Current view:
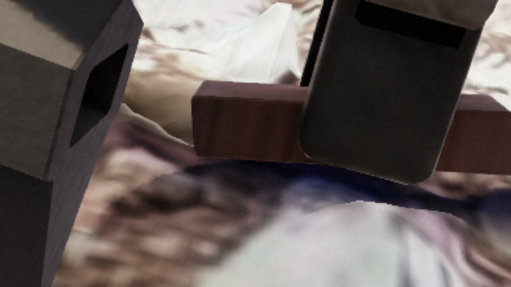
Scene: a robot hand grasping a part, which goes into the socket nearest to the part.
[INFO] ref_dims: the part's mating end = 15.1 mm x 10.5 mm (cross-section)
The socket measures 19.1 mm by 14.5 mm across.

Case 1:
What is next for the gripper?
Tilt the part's rear end 17.2° toward the bottom of the picture and 4.6° further from the camera, pivoting on its leading end. Twist it 6.6° anticlockwise, as seen from its rear end. Move the part 1.8 mm toward the bottom of the picture. Then push it straight in.
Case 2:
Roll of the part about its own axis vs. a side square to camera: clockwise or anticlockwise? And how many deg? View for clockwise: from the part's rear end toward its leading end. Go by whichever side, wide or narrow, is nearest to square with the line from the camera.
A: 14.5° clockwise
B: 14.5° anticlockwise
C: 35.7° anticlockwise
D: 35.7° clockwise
B
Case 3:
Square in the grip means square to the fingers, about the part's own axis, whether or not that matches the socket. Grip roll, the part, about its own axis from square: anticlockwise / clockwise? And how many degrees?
5.1° clockwise
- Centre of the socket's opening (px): (100, 92)
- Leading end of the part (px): (194, 115)
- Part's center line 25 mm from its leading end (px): (341, 121)
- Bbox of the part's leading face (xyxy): [185, 78, 202, 156]
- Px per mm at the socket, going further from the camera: 1.5
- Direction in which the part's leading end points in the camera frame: [-1.00, -0.04, 0.07]
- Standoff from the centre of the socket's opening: 16.5 mm
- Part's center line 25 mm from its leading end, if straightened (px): (332, 165)
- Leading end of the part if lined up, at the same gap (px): (190, 125)
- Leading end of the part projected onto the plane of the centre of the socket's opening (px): (104, 83)
